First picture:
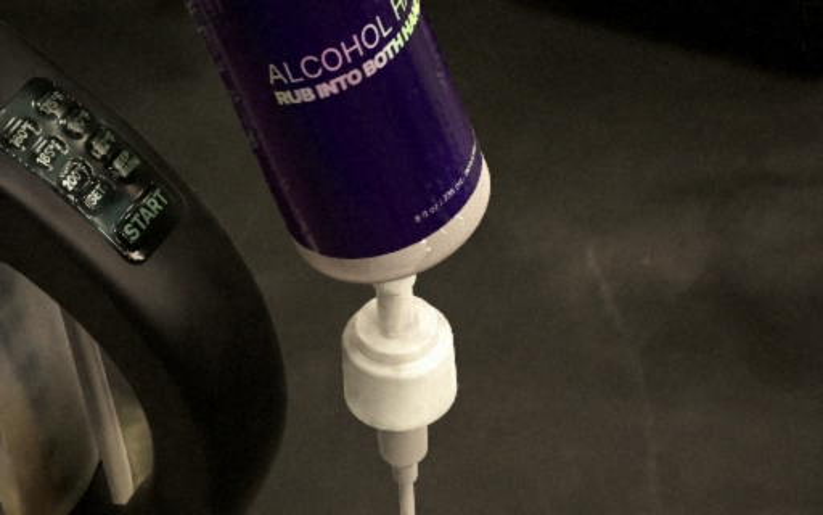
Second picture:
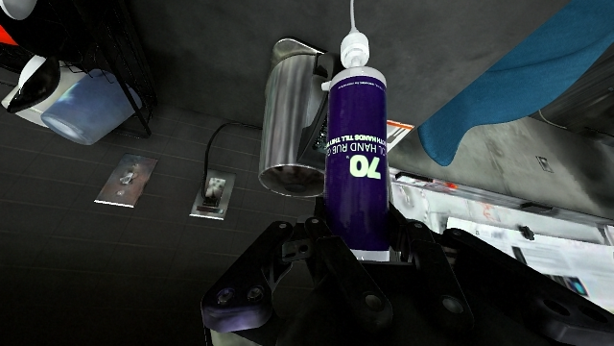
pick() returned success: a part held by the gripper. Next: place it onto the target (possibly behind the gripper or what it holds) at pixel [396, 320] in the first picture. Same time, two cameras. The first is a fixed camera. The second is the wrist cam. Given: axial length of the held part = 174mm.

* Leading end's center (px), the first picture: (396, 217)
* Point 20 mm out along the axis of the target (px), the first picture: (392, 261)
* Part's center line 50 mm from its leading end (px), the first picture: (328, 57)
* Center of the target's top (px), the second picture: (355, 61)
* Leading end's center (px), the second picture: (356, 84)
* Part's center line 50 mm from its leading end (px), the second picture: (355, 137)
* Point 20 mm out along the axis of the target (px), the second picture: (356, 75)
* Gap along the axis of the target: 34 mm
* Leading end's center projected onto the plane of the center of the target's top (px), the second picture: (355, 59)
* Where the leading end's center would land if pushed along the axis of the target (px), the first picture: (402, 319)
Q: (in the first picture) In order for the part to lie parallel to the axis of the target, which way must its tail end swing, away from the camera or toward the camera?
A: Toward
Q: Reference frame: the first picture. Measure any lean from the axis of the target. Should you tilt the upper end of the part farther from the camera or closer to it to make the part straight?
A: closer
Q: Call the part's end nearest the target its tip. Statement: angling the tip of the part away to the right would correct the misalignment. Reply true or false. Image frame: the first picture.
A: false
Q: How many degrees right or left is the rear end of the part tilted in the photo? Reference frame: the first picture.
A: 14.5° left.
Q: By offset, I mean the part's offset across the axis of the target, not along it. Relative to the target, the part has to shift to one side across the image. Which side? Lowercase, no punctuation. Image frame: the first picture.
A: left
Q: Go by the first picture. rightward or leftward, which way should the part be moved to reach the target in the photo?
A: leftward
